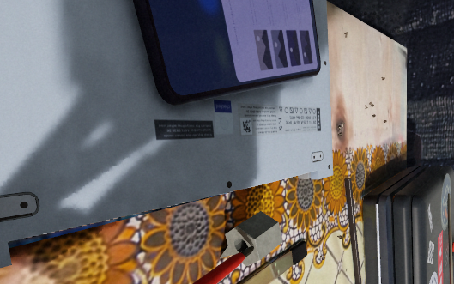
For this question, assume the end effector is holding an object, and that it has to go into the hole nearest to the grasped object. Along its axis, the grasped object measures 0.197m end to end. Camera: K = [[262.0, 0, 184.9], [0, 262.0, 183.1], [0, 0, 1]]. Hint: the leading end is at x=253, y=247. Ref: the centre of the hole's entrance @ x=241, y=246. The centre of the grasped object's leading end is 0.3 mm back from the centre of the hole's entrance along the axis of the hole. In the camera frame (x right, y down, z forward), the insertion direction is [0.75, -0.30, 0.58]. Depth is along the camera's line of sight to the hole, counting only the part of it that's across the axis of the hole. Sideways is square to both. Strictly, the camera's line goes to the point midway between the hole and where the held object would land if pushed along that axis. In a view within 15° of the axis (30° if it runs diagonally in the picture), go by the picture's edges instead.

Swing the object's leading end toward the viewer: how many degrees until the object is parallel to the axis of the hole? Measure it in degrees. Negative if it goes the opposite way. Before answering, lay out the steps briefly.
If it were straight, the object would be seen about 48° from end-on
It's seen about 39° from end-on
Its back end leans 48 - 39 = 9° toward the viewer, so its leading end points away from the viewer
So: +9

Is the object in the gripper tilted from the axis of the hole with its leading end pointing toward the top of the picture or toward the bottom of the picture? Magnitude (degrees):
down, 1°

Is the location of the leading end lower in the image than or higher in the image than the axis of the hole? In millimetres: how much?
lower, 4.5 mm

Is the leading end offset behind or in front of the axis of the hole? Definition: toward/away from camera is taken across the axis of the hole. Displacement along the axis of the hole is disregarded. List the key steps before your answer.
Leading end at x=253, y=247, hole at x=241, y=246
Gap along the axis ≈ 0.3 mm
Pushed straight in, it lands at x=254, y=246
Its miss has a component of 10.1 px toward the viewer
Scale that way ≈ 1.05 px/mm
Offset = 10.1 / 1.05 = 9.6 mm
So: in front
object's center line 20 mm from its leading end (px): x=235, y=260
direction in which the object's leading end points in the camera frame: [0.69, -0.19, 0.69]
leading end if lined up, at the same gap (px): x=240, y=246
